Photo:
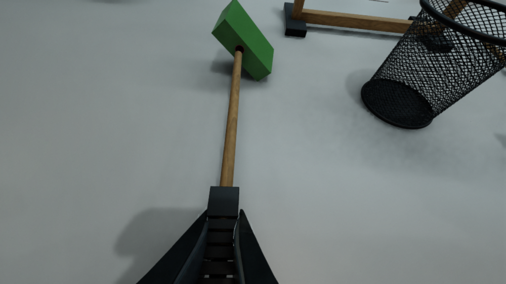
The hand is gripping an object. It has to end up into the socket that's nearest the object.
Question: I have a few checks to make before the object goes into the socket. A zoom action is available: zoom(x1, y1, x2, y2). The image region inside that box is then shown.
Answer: zoom(180, 0, 280, 100)
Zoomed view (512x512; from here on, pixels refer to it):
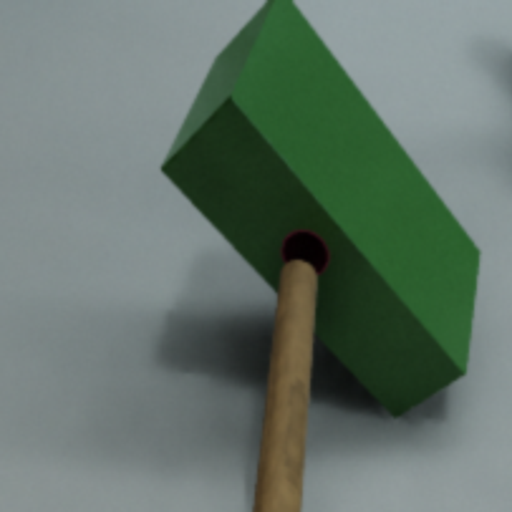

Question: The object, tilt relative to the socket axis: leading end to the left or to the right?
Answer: left

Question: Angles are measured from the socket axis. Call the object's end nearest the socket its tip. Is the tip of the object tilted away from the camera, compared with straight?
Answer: Yes

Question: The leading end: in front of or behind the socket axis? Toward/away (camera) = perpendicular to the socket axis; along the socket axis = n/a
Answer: behind

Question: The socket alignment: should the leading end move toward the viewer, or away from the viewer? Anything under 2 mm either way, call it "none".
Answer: toward

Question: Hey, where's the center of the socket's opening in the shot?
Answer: (305, 254)

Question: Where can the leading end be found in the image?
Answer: (298, 275)

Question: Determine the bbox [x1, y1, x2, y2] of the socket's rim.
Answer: [283, 231, 327, 275]

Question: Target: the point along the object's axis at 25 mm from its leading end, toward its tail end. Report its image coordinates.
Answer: (292, 341)

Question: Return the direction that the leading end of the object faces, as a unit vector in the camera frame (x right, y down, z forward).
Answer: [0.00, -0.81, 0.59]

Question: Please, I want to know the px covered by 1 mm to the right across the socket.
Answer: 4.8

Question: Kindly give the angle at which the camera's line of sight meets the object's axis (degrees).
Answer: 29

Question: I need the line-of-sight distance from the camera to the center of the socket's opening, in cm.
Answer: 22.4 cm

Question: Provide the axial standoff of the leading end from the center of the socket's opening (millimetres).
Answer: 4

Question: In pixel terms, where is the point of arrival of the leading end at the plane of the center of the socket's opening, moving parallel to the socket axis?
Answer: (301, 266)
